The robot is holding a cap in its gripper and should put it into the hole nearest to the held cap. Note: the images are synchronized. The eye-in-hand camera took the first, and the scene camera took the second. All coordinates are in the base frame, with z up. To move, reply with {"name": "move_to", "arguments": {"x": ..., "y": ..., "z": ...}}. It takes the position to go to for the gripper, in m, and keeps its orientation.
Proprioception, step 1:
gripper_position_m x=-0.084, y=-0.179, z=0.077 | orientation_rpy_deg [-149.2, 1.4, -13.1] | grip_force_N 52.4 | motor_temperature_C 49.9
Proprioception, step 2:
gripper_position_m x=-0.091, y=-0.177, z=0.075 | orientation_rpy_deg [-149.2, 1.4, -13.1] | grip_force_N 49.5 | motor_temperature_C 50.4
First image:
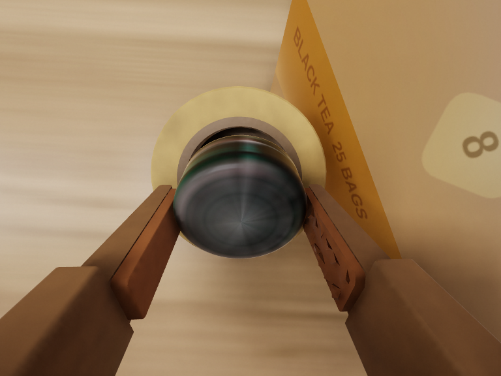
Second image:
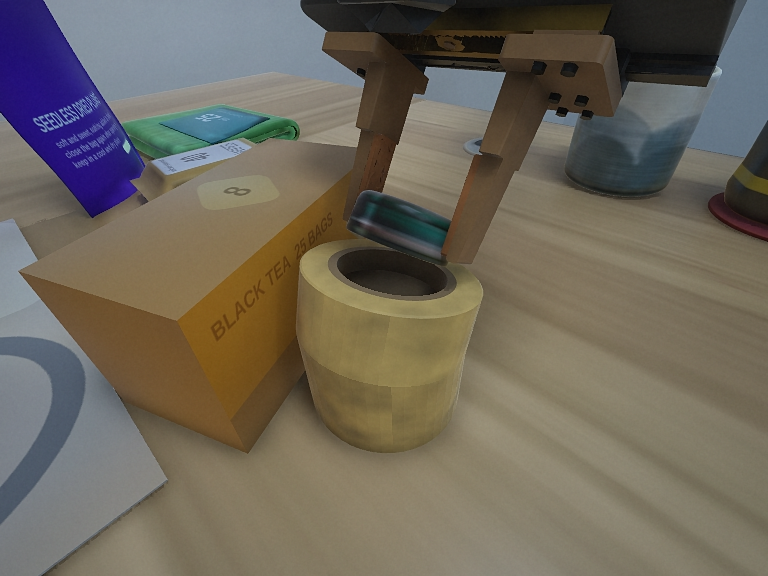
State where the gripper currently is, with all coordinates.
x=-0.091, y=-0.177, z=0.075

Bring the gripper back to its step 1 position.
{"name": "move_to", "arguments": {"x": -0.084, "y": -0.179, "z": 0.077}}
